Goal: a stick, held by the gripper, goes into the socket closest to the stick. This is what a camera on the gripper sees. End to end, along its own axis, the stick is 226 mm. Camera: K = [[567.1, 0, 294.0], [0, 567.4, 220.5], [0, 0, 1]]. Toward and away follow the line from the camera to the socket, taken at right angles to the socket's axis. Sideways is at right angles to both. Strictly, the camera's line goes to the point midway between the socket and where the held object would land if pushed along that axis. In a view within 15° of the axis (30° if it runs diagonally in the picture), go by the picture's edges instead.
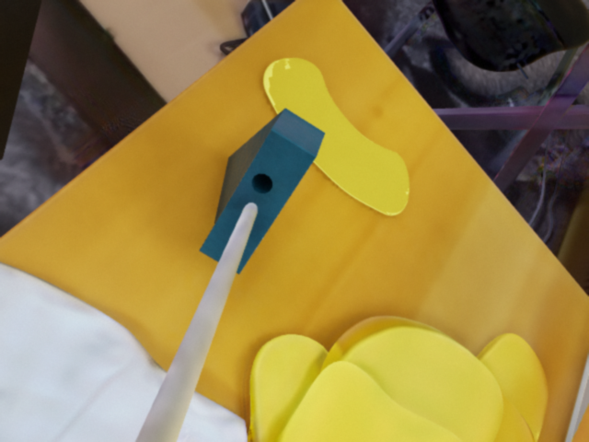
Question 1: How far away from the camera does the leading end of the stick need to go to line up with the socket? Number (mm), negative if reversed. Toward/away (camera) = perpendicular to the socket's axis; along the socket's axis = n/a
-8.9

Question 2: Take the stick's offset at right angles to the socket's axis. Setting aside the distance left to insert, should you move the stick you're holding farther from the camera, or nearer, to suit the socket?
Nearer

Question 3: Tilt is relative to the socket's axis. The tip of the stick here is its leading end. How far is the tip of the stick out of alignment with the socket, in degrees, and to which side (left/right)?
2.8 degrees, left

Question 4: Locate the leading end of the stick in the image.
[252, 206]

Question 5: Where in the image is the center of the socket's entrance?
[262, 183]

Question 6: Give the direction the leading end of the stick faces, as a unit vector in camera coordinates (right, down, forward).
[0.10, -0.44, 0.89]

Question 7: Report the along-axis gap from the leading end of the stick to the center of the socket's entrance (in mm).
1.9 mm

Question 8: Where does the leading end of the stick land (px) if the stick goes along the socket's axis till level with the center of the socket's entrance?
[253, 204]

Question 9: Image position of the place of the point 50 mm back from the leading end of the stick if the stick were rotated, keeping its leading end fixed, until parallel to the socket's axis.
[211, 280]

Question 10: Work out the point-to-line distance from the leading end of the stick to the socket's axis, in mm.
8.9 mm
